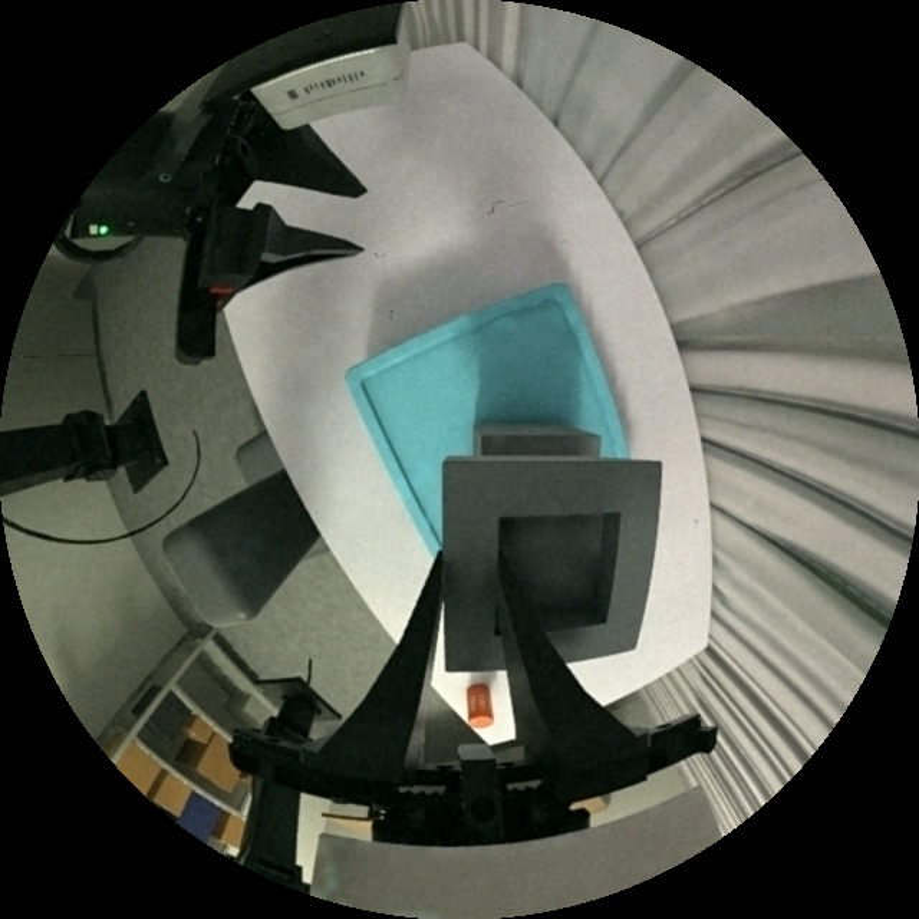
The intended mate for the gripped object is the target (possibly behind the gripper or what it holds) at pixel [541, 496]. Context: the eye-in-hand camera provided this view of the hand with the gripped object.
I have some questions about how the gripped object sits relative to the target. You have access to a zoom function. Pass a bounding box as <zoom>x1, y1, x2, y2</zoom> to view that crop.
<zoom>310, 330, 650, 670</zoom>
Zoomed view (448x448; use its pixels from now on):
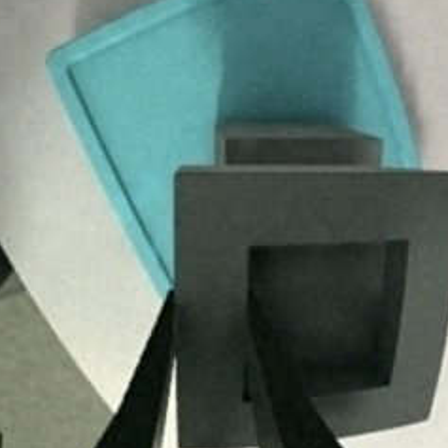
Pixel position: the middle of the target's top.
(304, 219)
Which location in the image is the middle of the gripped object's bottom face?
(274, 260)
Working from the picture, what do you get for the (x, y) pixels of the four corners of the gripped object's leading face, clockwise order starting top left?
(179, 165), (365, 165), (353, 338), (180, 348)
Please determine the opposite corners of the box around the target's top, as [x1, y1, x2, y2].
[222, 138, 384, 295]
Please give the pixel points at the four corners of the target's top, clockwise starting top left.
(224, 138), (384, 138), (368, 285), (222, 295)
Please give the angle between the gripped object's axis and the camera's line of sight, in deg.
19°
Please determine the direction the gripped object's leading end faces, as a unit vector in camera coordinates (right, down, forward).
[-0.02, -0.03, 1.00]
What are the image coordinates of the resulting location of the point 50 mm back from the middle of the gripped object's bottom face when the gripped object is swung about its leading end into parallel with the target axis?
(300, 315)
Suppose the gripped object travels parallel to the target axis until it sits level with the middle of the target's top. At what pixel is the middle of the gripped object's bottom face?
(262, 234)
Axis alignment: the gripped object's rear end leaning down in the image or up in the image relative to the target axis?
up
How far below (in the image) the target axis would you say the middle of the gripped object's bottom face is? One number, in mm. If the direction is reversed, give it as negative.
8
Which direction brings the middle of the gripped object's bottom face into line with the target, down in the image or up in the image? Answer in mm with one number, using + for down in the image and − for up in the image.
-8
